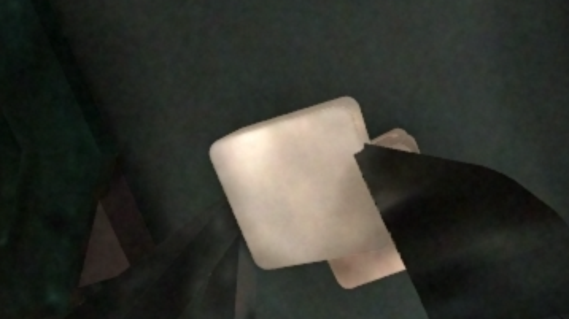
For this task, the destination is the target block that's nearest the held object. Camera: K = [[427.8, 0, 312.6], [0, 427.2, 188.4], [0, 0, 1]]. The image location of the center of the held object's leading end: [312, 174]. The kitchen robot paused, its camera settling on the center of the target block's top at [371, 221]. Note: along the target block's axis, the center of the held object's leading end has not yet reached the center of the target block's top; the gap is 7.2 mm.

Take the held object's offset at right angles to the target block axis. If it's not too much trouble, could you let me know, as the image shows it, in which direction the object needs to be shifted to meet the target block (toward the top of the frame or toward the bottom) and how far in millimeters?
Toward the bottom of the frame, 16 mm

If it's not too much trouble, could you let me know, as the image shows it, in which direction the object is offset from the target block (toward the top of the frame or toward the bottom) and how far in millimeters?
Toward the top of the frame, 16 mm

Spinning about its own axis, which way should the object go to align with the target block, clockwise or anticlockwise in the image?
It should go anticlockwise.

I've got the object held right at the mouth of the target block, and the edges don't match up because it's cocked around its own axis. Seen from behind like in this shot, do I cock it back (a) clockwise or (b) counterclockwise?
b

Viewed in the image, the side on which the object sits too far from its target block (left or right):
Left

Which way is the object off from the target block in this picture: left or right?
left

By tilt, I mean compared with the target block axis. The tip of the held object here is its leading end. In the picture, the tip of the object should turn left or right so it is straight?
right

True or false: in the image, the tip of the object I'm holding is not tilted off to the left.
False

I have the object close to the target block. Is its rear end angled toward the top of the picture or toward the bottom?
Bottom

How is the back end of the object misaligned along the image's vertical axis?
Tilted down

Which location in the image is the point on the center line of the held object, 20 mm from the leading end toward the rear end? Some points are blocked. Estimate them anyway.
[300, 195]

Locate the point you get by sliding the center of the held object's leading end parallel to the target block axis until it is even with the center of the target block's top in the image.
[318, 169]
